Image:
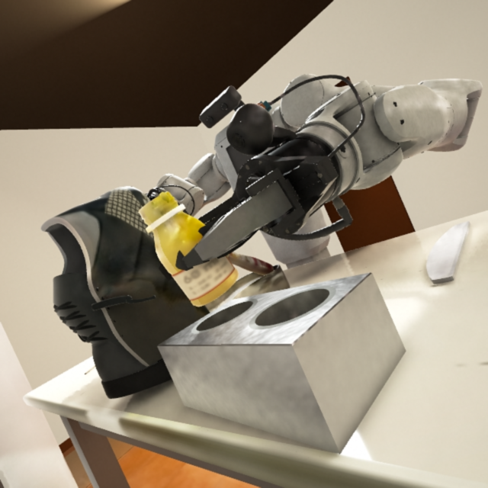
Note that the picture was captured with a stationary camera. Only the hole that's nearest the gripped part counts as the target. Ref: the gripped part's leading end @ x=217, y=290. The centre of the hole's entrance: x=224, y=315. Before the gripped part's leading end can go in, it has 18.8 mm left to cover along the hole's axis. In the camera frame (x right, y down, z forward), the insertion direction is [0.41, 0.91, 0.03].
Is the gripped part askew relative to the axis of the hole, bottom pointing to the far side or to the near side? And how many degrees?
far side, 6 deg
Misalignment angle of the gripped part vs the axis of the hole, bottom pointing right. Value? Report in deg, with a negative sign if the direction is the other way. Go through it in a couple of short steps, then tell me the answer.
Bottom at x=217, y=290
50 mm back along its center line: x=178, y=236
If it were straight, that would be at x=190, y=230
The difference has a component of 13.4 px left
At about 1.37 px/mm, that's 13.4 / 1.37 = 9.8 mm
Its rear end leans asin(9.8 / 50) = 11° that way, so its bottom points right
Answer: 11
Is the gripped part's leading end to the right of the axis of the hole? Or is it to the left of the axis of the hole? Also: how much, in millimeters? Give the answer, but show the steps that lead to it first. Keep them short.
Bottom at x=217, y=290, hole at x=224, y=315
Gap along the axis ≈ 18.8 mm
Pushed straight in, it lands at x=228, y=313
Its miss has a component of 3.8 px right
Scale that way ≈ 1.34 px/mm
Offset = 3.8 / 1.34 = 2.8 mm
Answer: right, 2.8 mm
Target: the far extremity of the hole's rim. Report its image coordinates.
x=222, y=309
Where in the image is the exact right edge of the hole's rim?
x=252, y=301
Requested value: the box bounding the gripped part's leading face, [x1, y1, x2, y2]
[196, 274, 239, 307]
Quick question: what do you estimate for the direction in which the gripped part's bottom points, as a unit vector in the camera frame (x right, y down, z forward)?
[0.56, 0.81, 0.16]
